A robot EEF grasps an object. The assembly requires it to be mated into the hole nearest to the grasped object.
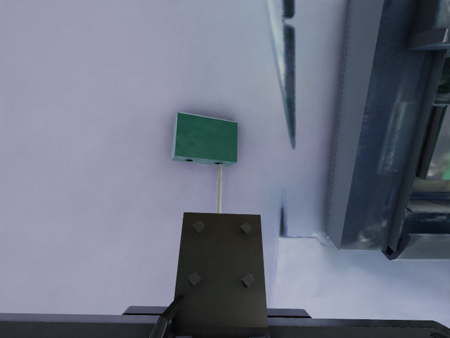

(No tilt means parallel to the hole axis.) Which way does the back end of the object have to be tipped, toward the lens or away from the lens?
Away from the lens
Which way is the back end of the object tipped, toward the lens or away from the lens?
Toward the lens
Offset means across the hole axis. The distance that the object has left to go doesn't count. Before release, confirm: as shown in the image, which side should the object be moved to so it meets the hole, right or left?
Left
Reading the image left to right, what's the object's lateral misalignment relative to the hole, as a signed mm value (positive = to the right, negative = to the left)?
+1 mm
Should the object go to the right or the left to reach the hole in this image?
The left
